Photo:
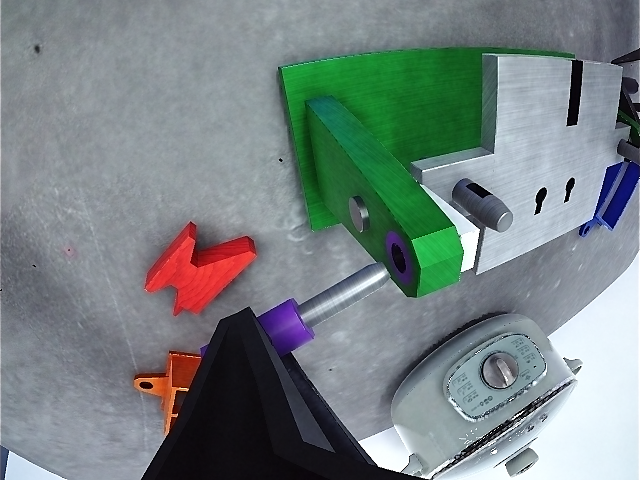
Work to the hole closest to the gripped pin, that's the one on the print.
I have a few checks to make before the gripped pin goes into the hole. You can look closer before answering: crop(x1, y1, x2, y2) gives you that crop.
crop(260, 200, 430, 370)
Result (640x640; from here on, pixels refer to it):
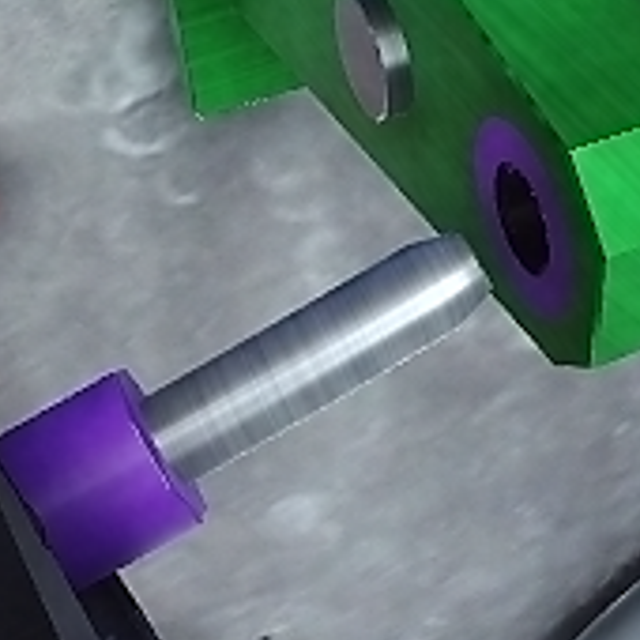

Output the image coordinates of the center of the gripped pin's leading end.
(474, 261)

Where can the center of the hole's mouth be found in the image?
(522, 218)

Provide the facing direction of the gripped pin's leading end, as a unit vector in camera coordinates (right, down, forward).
[0.86, -0.50, 0.02]

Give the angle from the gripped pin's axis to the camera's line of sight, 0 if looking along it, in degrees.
82°

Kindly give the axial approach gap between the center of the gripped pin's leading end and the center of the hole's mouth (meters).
0.006 m

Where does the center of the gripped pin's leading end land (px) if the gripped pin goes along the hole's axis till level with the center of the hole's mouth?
(541, 238)

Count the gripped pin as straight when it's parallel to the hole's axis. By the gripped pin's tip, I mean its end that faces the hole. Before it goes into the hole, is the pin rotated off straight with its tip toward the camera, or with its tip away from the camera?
It's rotated with its tip toward the camera.

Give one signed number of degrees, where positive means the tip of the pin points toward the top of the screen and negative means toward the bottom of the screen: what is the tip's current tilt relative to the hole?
12

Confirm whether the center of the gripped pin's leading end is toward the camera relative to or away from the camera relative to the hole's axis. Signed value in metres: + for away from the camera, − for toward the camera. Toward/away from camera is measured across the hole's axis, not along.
-0.003

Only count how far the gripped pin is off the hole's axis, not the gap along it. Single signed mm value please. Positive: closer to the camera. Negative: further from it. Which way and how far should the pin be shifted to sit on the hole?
-3
